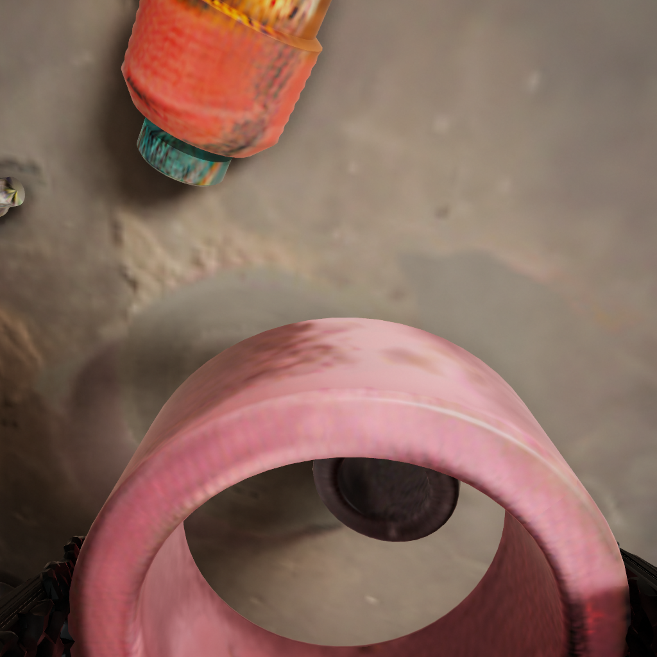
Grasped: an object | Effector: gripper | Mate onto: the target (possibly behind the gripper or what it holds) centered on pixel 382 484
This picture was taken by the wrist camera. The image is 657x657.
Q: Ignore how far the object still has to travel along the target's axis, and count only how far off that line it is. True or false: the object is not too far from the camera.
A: True
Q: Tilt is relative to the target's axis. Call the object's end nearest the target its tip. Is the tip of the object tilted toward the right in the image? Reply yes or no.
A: no
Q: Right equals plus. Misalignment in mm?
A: -4.6 mm
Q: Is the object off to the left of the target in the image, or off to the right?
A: It's off to the left.
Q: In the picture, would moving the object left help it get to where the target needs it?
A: No
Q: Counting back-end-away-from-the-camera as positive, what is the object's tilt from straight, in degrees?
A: -10 degrees
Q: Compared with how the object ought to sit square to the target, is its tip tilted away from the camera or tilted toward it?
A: Away from the camera
